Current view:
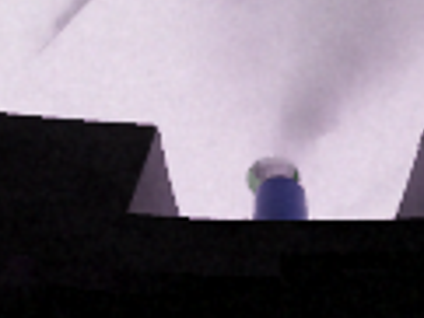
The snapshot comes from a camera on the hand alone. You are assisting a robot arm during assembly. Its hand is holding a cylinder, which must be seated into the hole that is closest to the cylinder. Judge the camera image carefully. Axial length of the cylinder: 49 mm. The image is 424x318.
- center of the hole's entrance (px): (273, 179)
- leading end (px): (280, 197)
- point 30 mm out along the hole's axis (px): (271, 226)
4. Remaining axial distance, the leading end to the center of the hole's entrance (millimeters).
Can't tell exactly at this size: about 3 to 24 mm. A closer look would settle it.
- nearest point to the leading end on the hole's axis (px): (272, 206)
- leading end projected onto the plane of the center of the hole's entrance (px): (280, 171)
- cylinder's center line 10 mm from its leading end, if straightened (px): (280, 214)
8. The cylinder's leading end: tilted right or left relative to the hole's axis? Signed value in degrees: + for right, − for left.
0
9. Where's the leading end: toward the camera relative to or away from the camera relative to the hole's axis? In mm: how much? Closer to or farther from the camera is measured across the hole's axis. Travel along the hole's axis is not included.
toward, 3 mm
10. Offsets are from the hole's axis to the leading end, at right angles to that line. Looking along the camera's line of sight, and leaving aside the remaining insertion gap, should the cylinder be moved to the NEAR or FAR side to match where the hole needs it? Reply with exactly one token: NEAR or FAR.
FAR
